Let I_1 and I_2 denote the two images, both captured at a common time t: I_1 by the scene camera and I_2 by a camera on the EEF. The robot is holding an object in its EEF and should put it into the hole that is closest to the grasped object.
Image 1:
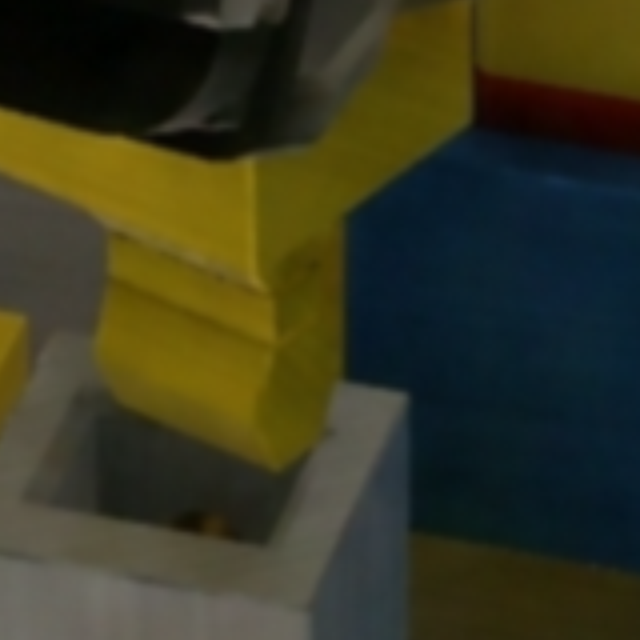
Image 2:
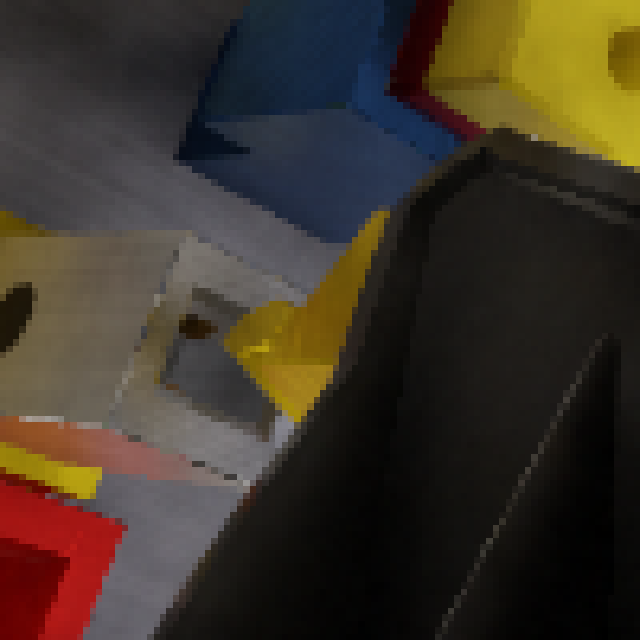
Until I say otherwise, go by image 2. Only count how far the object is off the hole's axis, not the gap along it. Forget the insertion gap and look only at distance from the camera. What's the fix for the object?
Move it toward the camera.

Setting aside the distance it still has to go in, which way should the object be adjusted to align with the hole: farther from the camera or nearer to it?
Nearer

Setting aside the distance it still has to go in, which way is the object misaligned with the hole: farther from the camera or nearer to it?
Farther

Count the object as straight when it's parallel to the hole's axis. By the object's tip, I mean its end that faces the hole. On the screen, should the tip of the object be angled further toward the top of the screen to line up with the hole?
Yes

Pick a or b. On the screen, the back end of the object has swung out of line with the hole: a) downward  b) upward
b

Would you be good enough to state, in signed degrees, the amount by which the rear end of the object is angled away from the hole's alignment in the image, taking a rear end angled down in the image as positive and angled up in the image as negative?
-3°

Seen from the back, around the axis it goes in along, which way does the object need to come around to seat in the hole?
Counterclockwise

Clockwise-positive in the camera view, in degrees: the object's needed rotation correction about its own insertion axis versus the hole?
-21°

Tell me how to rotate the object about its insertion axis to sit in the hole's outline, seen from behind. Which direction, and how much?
Counterclockwise, 21 degrees
